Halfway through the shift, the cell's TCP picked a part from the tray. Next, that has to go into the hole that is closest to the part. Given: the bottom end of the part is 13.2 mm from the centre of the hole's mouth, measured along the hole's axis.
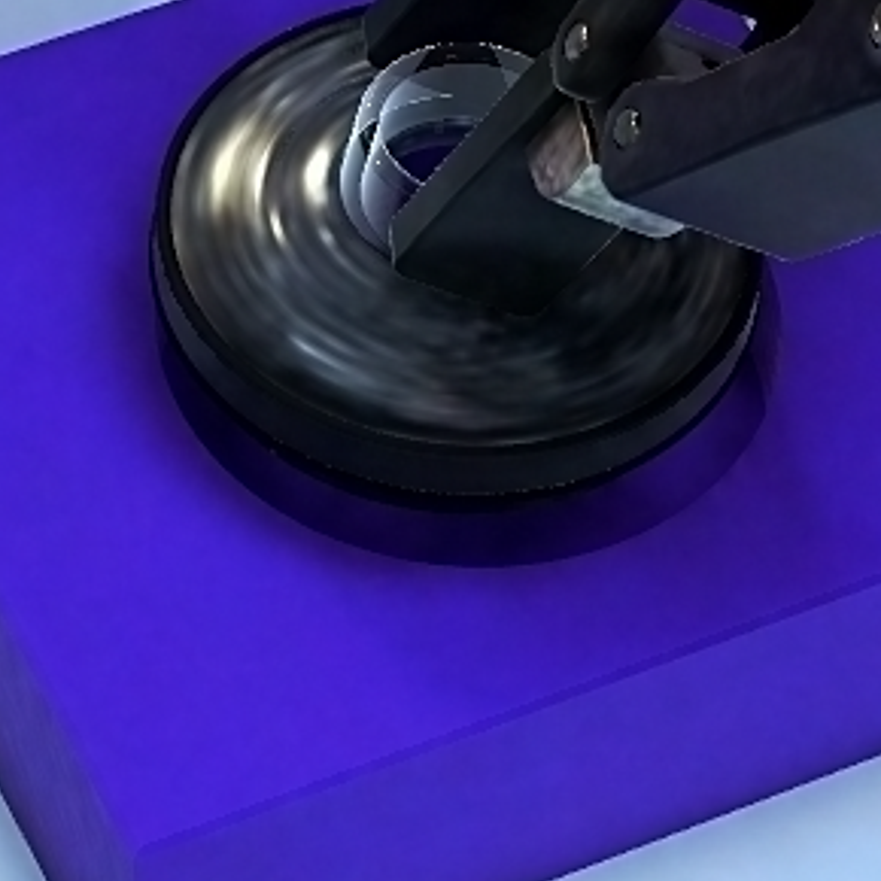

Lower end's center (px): (451, 299)
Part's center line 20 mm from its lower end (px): (463, 195)
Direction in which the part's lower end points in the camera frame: [-0.07, 0.60, 0.80]
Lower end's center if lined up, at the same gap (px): (475, 250)
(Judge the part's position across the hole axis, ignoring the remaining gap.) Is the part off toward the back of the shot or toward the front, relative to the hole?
Toward the front
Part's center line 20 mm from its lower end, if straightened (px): (460, 195)
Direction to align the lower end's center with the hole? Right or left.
Right
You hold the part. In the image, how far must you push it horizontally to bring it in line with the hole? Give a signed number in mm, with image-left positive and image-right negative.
-2.5 mm
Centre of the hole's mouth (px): (469, 316)
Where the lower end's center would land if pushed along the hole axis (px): (445, 364)
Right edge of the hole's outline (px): (782, 343)
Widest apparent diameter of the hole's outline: 629 px
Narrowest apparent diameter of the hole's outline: 481 px
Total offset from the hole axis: 8.8 mm
